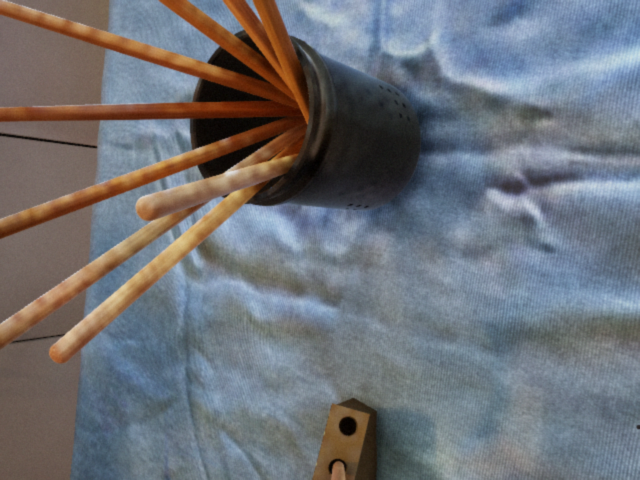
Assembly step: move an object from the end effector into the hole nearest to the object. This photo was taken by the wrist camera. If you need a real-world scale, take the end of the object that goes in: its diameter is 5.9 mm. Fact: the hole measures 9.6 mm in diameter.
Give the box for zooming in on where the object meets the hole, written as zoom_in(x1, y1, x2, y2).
zoom_in(280, 380, 380, 480)
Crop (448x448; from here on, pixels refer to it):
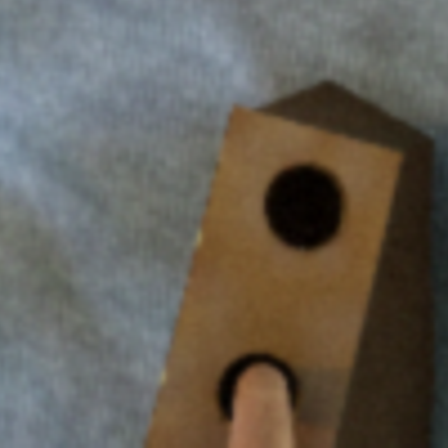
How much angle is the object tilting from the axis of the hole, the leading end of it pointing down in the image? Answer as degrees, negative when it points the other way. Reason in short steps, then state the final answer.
Leading end at (262, 389)
30 mm back along its center line: (261, 435)
If it were straight, that would be at (264, 407)
The difference has a component of 28.3 px down in the image
At about 10.77 px/mm, that's 28.3 / 10.77 = 2.6 mm
Its rear end leans asin(2.6 / 30) = 5° that way, so its leading end points up in the image
Answer: -5
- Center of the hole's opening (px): (258, 398)
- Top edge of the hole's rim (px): (258, 352)
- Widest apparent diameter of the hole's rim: 93 px
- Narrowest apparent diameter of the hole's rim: 86 px
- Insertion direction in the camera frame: [0.02, 0.32, 0.95]
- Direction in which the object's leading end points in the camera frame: [0.03, 0.24, 0.97]
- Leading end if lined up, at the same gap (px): (258, 399)
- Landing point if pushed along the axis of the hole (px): (262, 389)
